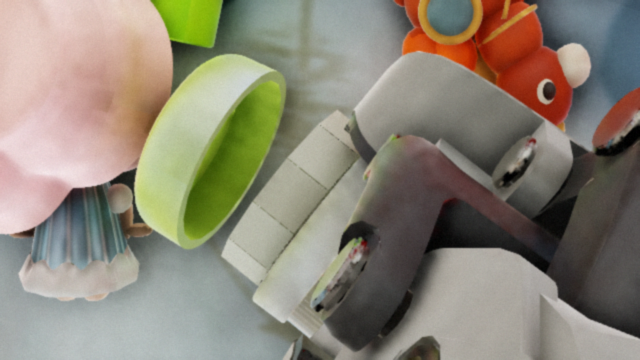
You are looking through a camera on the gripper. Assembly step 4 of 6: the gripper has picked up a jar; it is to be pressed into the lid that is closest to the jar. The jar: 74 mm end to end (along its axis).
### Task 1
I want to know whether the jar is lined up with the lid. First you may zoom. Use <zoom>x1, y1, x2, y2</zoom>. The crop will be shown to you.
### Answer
<zoom>90, 0, 450, 360</zoom>
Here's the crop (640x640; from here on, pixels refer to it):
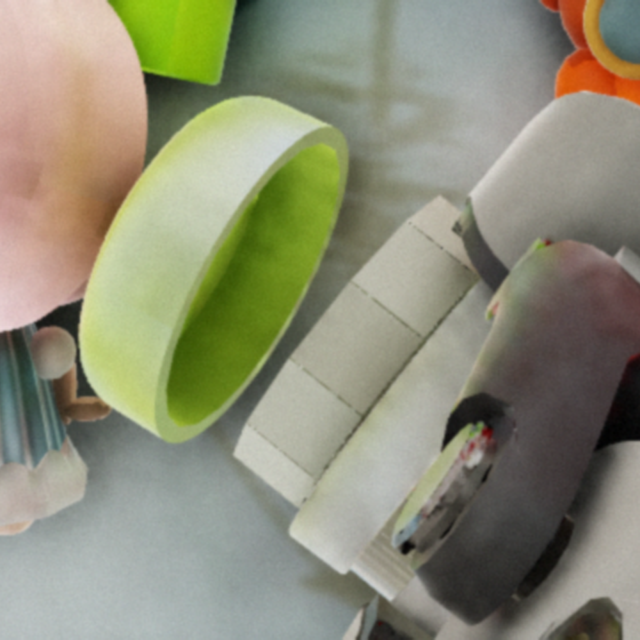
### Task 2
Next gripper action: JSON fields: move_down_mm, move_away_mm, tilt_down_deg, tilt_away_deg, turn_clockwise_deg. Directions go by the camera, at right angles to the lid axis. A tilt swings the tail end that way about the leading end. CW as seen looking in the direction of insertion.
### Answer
{"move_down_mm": 0.6, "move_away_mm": 10.7, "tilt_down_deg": -10, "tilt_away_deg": -6, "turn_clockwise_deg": 0}
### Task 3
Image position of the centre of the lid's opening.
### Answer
(257, 287)
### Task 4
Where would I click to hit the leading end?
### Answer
(341, 327)
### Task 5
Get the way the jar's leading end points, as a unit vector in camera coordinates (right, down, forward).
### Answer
[-0.78, -0.62, 0.08]
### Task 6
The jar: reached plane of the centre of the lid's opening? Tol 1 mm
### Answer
No
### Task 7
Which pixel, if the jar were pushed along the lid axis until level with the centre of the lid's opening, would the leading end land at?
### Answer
(236, 270)
